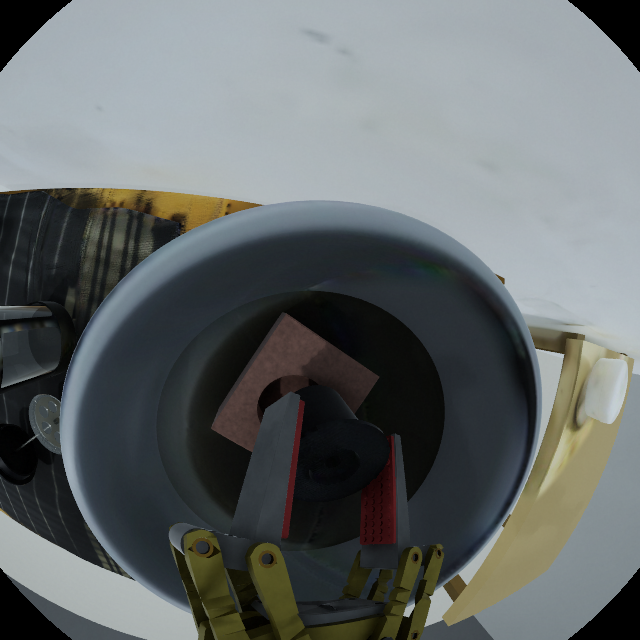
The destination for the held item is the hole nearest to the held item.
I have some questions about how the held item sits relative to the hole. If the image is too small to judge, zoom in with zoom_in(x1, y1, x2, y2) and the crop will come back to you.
zoom_in(220, 340, 390, 510)
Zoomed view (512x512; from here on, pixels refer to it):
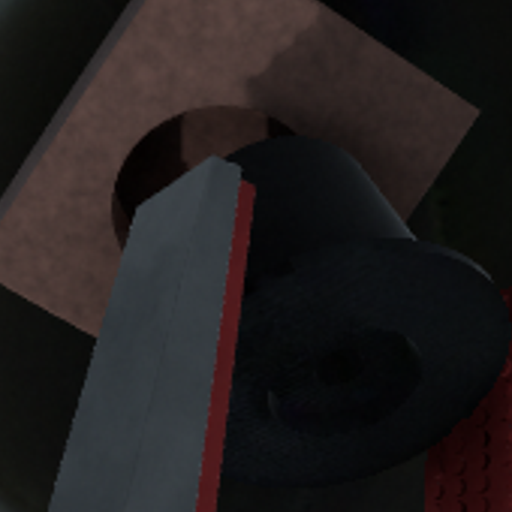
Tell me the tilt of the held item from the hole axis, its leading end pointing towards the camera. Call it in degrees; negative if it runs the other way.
15
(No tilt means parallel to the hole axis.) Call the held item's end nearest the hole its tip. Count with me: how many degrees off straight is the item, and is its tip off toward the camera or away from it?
15 degrees, toward the camera.
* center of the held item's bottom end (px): (280, 216)
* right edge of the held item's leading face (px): (369, 182)
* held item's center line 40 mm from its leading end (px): (338, 364)
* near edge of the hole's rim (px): (181, 112)
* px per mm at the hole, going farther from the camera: 4.7
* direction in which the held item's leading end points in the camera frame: [-0.24, -0.30, 0.92]
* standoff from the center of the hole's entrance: 7 mm
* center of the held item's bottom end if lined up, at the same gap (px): (224, 222)
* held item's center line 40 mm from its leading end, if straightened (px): (328, 312)
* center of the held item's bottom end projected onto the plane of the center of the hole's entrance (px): (273, 204)
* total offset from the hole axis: 11 mm
